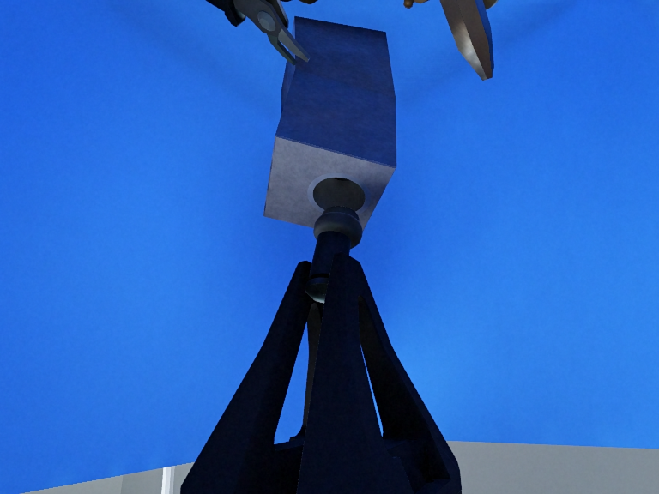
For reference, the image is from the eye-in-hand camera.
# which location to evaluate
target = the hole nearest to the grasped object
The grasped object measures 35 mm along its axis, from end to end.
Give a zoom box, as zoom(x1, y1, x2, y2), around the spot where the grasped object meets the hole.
zoom(270, 110, 410, 250)
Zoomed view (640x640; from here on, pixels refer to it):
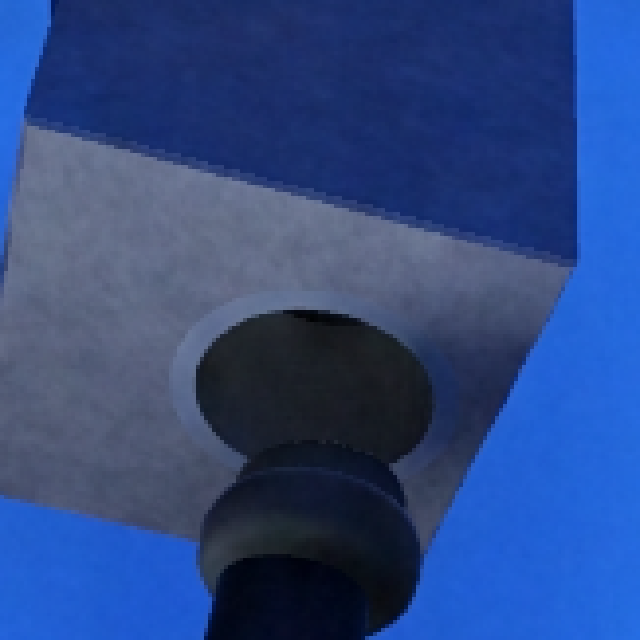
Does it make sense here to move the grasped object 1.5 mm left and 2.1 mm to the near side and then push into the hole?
Yes. It's already straight, so go ahead.
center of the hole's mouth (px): (314, 398)
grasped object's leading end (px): (321, 487)
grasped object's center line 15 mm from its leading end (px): (301, 625)
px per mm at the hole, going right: 11.2
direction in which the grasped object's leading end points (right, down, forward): [0.13, -0.80, 0.59]
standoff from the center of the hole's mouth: 8.6 mm
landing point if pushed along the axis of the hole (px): (329, 416)
